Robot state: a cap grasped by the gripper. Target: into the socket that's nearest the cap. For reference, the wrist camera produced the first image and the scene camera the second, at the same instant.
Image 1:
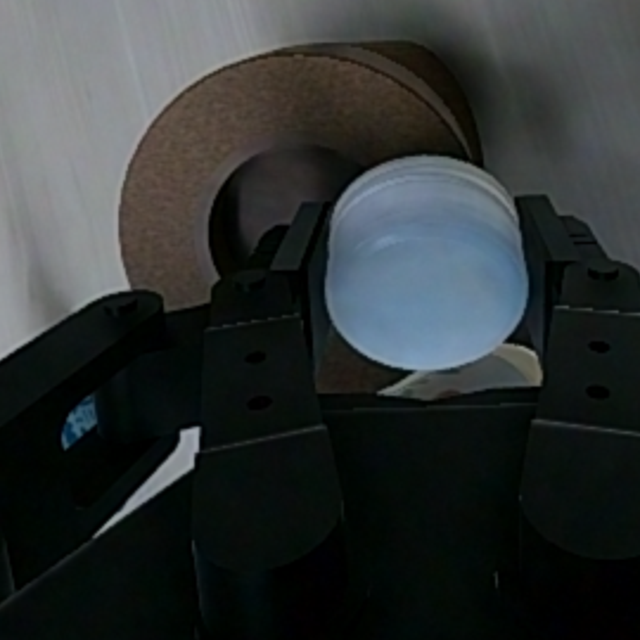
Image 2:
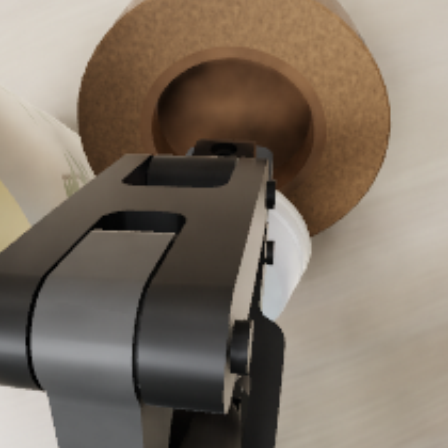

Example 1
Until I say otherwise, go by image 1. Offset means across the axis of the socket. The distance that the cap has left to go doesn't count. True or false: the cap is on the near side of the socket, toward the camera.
True
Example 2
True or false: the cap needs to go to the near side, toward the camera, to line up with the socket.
False
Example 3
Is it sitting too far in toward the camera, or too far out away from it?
Too far in toward the camera
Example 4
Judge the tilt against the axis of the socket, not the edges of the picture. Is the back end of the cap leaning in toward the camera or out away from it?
away
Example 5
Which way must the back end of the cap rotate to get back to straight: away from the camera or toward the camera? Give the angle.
Toward the camera, 18.6°
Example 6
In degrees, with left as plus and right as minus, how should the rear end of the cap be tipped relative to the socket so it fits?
+6.0°
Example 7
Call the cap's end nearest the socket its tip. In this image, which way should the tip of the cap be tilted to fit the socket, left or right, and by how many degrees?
Right, 6.0 degrees
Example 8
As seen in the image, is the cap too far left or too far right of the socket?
Too far right
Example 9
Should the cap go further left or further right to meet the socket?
left
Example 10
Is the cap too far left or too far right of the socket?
right
